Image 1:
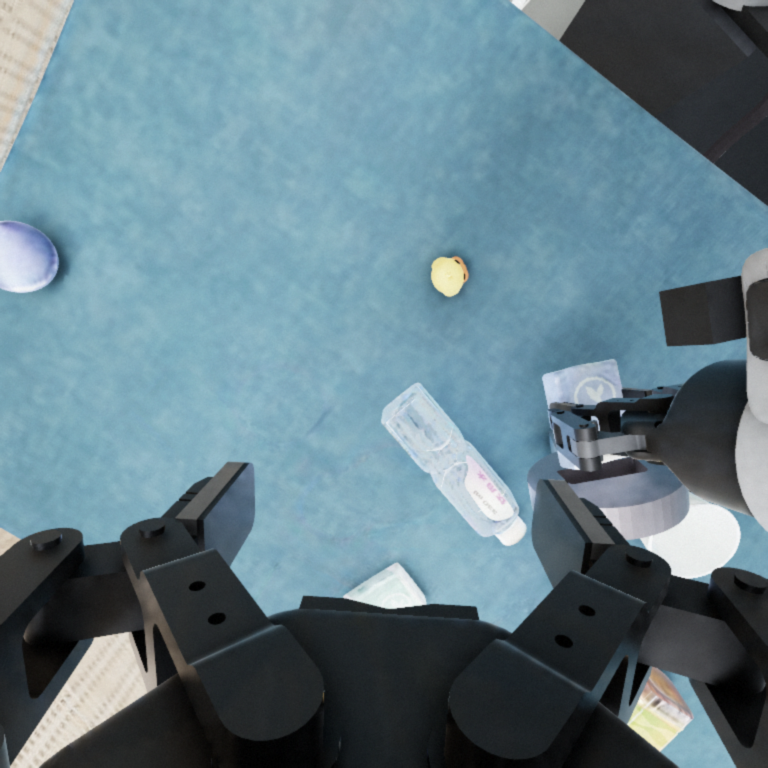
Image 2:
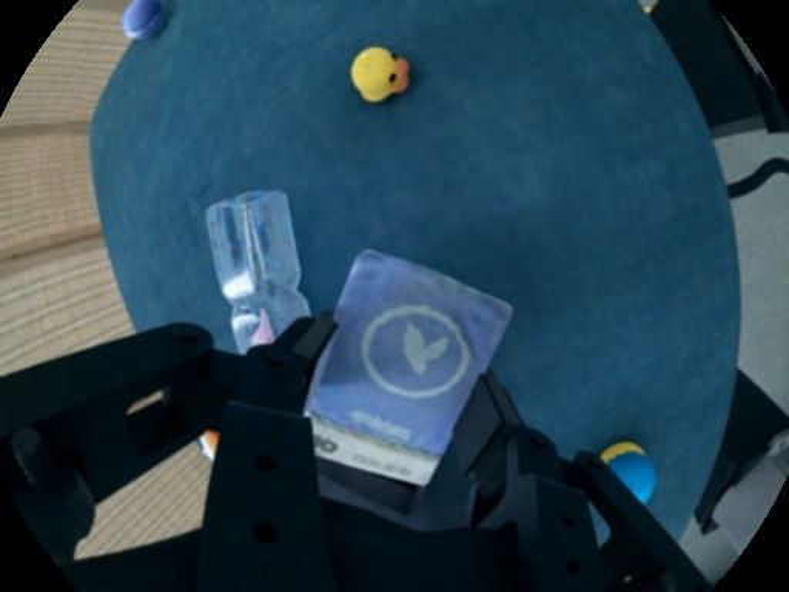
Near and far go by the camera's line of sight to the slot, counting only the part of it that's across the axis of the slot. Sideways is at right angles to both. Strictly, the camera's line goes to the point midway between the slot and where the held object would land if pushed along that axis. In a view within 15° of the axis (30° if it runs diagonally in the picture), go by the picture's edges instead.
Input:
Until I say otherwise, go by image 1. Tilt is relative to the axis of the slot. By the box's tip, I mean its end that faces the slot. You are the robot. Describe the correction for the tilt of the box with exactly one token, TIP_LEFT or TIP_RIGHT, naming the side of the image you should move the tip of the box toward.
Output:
TIP_LEFT
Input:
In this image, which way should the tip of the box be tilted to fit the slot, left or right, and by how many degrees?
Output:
Left, 6 degrees
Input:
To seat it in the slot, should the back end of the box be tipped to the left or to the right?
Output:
right
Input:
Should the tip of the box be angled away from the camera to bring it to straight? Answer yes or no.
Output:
yes
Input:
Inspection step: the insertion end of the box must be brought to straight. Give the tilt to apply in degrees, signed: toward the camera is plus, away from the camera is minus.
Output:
-15°
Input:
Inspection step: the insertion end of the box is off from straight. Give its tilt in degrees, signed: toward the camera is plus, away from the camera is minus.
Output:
15°
